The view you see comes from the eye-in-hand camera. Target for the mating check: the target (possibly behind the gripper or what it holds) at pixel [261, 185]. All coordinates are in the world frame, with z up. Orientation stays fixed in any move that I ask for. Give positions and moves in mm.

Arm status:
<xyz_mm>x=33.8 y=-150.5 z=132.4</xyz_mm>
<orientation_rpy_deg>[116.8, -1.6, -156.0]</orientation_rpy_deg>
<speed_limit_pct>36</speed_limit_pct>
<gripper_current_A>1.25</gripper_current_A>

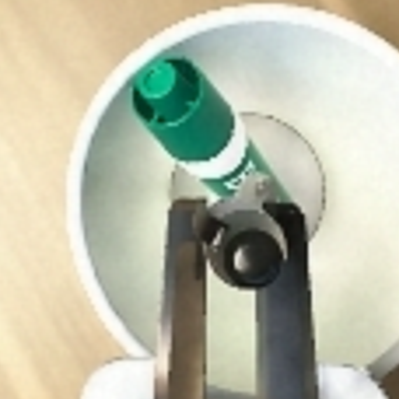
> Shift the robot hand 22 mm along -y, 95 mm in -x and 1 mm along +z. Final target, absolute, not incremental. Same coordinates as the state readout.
x=-61.2 y=-172.5 z=133.4
